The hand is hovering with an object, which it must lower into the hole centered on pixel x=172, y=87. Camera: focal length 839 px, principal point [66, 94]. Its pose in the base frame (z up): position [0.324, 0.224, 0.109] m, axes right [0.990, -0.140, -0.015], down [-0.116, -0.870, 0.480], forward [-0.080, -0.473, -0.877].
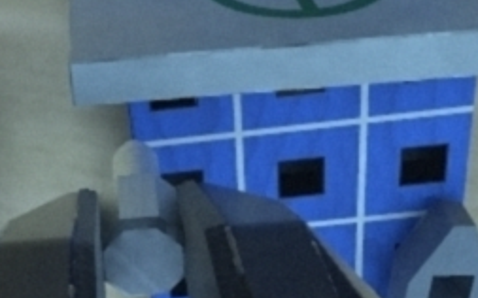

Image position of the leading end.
[134, 152]

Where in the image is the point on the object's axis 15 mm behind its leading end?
[138, 207]

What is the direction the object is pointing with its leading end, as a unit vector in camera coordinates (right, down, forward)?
[0.04, -0.41, 0.91]

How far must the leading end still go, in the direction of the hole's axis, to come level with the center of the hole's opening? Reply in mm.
25.9 mm

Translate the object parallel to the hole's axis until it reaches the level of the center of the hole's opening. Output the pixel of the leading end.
[125, 70]

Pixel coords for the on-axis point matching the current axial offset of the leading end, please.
[189, 171]

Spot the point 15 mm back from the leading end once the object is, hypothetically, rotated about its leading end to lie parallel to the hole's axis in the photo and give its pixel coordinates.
[141, 214]

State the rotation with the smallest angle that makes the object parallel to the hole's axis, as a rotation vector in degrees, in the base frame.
[5, 1, 0]

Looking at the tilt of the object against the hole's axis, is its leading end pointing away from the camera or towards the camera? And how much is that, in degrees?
5° away

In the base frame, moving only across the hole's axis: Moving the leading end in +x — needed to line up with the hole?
yes

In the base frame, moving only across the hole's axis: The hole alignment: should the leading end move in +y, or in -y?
-y

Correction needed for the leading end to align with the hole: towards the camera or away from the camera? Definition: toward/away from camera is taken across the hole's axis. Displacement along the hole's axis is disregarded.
away

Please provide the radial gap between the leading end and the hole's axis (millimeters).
8.8

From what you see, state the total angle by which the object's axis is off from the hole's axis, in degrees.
5
